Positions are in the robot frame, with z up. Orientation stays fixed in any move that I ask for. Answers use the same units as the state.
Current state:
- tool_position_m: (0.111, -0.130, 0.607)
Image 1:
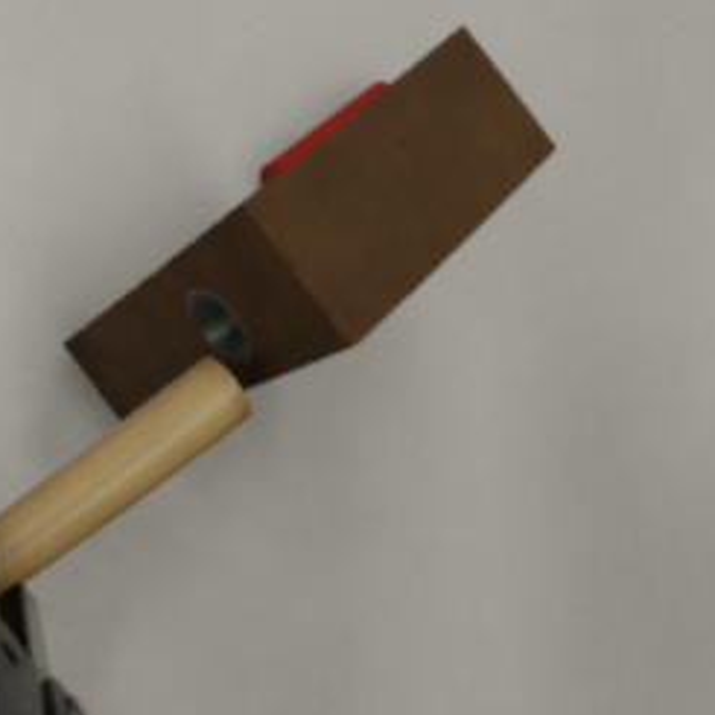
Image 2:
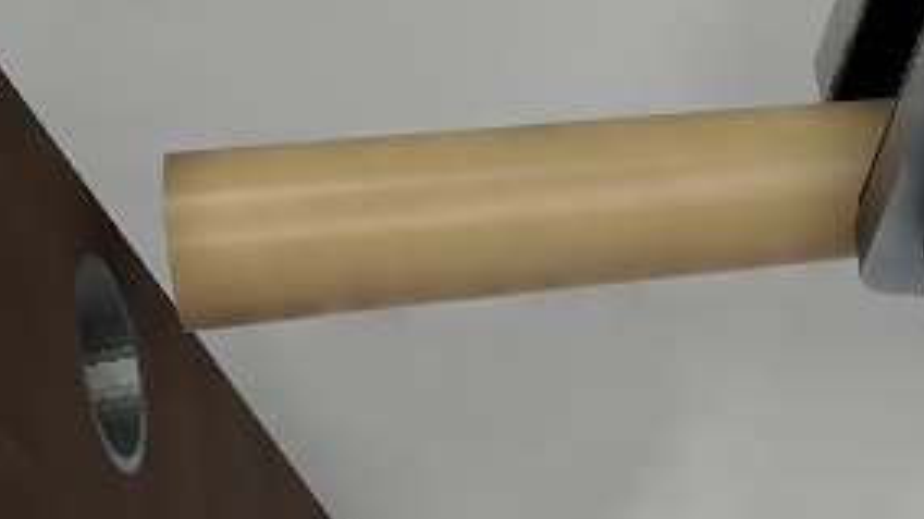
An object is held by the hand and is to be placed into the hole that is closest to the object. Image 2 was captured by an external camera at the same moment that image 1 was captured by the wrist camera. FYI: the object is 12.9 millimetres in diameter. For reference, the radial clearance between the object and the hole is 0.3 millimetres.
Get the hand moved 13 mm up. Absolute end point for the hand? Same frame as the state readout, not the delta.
(0.111, -0.130, 0.620)
